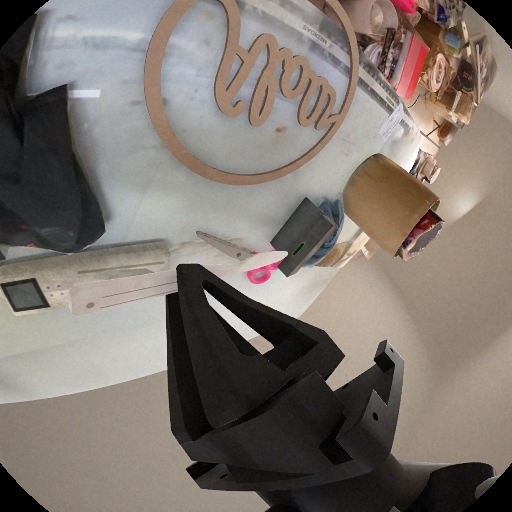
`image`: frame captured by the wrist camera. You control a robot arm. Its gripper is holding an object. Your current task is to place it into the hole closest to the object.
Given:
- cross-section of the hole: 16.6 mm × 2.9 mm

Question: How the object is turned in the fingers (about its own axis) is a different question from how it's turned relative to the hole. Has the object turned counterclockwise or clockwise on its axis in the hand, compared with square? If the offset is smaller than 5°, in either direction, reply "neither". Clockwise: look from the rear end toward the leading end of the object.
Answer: neither
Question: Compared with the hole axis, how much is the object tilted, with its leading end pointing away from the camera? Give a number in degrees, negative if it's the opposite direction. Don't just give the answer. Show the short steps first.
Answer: If it were straight, the object would be seen about 24° from end-on
It's seen about 24° from end-on
Its rear end leans 24 - 24 = 0°
So: 0
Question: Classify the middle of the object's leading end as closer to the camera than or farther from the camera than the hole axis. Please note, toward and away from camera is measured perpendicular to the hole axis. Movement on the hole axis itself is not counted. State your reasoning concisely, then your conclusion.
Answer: Leading end at (286, 255), hole at (298, 249)
Gap along the axis ≈ 10.2 mm
Pushed straight in, it lands at (290, 254)
Its miss has a component of 8.9 px farther from the camera
Scale that way ≈ 0.89 px/mm
Offset = 8.9 / 0.89 = 10.0 mm
So: Farther
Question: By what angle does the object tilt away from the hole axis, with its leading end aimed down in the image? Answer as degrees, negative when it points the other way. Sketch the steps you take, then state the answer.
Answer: Leading end at (286, 255)
50 mm back along its center line: (261, 260)
If it were straight, that would be at (261, 261)
The difference has a component of 0.8 px up in the image
At about 1.23 px/mm, that's 0.8 / 1.23 = 0.7 mm
Its rear end leans asin(0.7 / 50) = 1° that way, so its leading end points down in the image
So: 1
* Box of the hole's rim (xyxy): [292, 243, 304, 255]
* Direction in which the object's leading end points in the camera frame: [0.52, -0.09, 0.85]
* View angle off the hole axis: 21°
